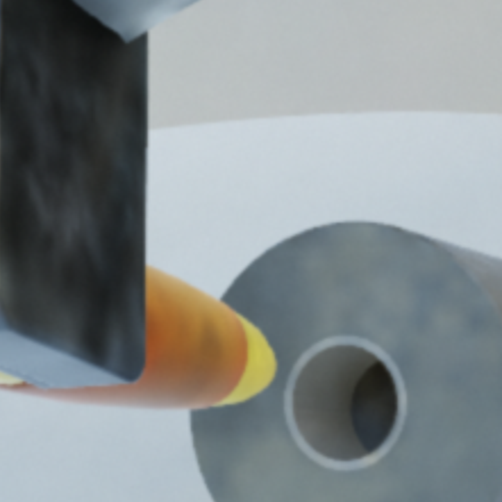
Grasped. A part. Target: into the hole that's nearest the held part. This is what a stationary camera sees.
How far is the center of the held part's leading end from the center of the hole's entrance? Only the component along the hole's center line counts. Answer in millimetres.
18.0 mm

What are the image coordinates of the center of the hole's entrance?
(343, 402)

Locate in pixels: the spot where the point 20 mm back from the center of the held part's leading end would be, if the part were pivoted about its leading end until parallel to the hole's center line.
(131, 347)

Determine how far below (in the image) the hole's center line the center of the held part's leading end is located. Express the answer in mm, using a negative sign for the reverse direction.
-2.2

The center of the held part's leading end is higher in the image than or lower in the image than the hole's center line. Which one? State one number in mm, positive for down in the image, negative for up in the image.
-2.2

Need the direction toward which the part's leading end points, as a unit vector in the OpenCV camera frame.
[0.48, 0.18, 0.86]

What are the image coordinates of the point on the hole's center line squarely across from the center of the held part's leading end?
(253, 390)

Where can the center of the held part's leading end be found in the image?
(250, 365)

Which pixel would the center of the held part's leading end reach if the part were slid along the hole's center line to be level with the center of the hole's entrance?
(341, 379)

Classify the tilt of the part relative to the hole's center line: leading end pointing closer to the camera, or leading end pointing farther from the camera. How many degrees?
farther, 11 deg

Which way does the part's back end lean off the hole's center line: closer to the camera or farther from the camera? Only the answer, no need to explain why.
closer

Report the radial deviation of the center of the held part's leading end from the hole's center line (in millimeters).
2.3 mm
